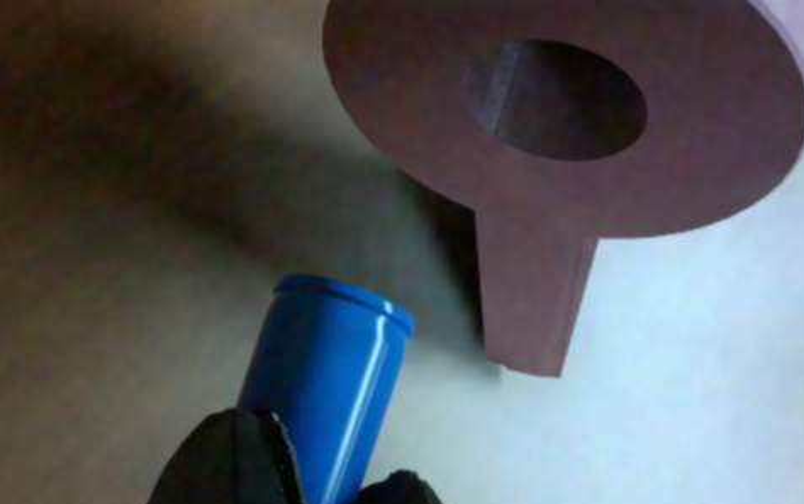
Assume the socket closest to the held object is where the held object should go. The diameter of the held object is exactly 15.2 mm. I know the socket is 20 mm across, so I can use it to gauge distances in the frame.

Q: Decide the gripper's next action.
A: Swing the held object's rear end 10 degrees toward the viewer, pivoting on its leading end. Move the held object 14.1 mm to the right and 4.6 mm toward the viewer. Then guide it straight in.
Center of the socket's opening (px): [552, 104]
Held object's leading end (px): [345, 303]
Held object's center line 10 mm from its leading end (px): [315, 393]
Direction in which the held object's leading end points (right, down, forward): [0.31, -0.94, 0.17]
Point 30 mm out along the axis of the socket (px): [478, 347]
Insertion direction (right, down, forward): [0.32, -0.88, 0.34]
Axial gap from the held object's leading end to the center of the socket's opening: 27.8 mm
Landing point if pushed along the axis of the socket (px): [421, 90]
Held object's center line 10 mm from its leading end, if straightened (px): [315, 388]
